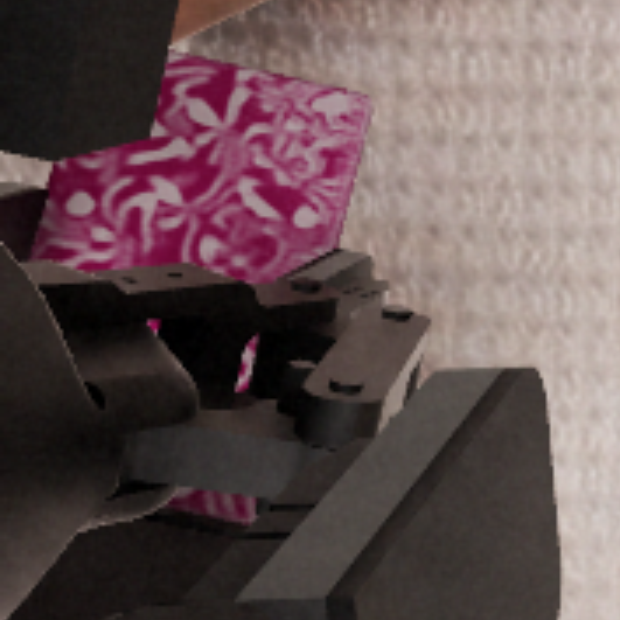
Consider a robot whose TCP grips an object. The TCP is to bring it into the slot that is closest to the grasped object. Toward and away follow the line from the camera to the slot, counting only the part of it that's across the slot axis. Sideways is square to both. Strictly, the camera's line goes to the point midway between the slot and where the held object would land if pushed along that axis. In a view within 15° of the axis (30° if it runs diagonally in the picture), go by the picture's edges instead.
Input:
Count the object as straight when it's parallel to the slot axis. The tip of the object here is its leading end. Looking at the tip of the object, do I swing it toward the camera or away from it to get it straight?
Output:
Away

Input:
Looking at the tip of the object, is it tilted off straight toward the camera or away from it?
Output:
Toward

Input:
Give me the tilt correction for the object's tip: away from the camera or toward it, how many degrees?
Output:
Away from the camera, 20°

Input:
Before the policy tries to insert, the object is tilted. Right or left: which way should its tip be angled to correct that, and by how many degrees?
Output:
Right, 6 degrees

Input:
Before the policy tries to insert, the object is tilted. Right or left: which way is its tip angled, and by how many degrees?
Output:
Left, 6 degrees

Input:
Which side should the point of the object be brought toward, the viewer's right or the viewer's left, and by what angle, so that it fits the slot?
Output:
The viewer's right, 6°
